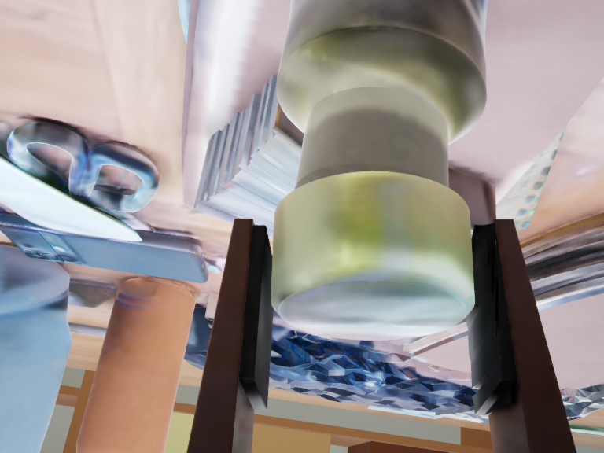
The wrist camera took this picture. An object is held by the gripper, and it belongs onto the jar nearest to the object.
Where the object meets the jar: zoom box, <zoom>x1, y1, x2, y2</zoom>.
<zoom>220, 70, 520, 370</zoom>
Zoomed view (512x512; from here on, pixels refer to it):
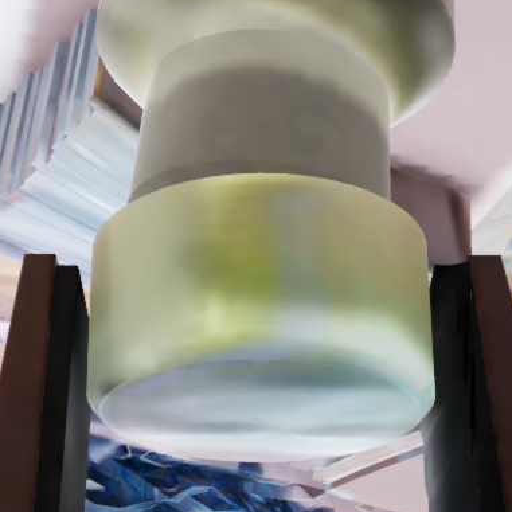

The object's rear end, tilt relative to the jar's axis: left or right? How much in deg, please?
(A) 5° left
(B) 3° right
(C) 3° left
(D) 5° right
D

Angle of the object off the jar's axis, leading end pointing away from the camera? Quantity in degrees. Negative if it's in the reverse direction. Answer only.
1

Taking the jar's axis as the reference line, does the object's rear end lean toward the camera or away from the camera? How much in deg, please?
Toward, 1°

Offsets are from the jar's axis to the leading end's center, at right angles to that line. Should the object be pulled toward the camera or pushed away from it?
pushed

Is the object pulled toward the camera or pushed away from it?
pulled
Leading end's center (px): (256,262)
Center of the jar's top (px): (255,228)
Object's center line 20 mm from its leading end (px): (259,397)
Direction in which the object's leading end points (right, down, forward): [0.03, -0.90, 0.44]
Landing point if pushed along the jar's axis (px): (260,219)
